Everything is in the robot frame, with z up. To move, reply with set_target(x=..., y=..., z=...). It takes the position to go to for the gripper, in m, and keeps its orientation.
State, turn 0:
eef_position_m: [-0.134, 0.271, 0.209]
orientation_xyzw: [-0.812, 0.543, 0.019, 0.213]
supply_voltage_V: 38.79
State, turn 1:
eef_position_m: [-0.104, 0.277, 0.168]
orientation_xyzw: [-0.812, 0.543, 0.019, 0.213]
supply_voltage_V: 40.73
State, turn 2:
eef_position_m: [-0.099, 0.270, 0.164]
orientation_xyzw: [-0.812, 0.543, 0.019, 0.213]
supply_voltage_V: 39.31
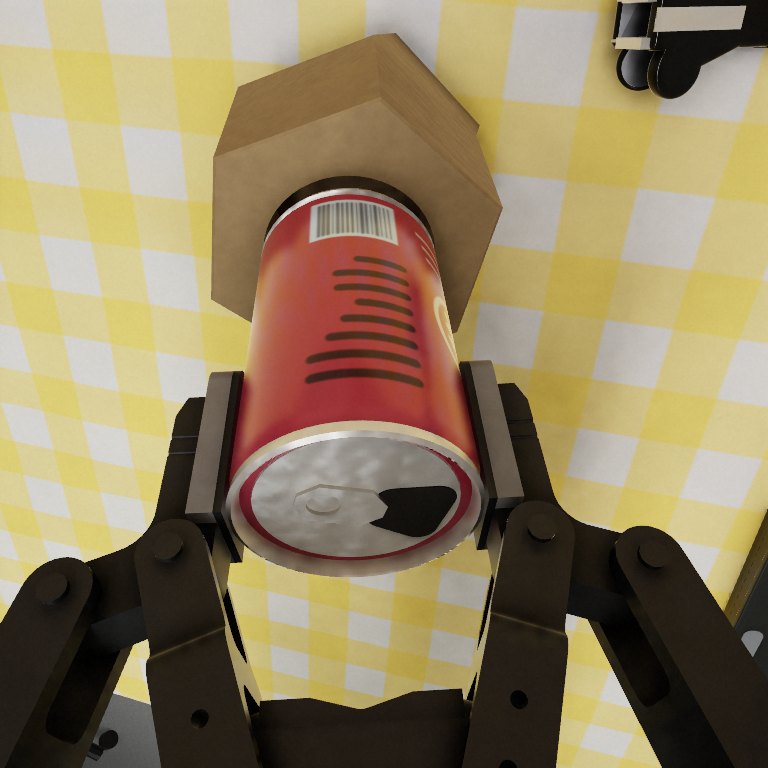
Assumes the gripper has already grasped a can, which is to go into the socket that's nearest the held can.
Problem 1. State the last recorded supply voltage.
39.31 V
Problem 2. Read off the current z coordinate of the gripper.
0.164
